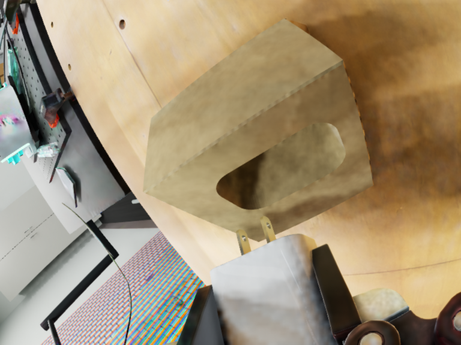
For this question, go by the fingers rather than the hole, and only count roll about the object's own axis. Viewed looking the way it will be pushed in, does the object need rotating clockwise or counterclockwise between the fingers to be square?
clockwise
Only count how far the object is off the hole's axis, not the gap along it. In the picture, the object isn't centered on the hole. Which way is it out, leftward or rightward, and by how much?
Leftward, 16.7 mm
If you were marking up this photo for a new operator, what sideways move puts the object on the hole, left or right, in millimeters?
Right, 16.7 mm
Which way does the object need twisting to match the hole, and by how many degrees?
Clockwise, 4°
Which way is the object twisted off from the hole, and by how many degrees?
Counterclockwise, 4°
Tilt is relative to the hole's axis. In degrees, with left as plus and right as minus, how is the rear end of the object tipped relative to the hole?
-2°
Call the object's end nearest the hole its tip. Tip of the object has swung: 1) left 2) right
1
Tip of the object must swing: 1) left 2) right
2
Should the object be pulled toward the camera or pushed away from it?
pulled
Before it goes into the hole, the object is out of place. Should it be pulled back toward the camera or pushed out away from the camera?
Pulled back
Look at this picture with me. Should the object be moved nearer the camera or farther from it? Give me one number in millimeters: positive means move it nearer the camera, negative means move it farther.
+26.9 mm
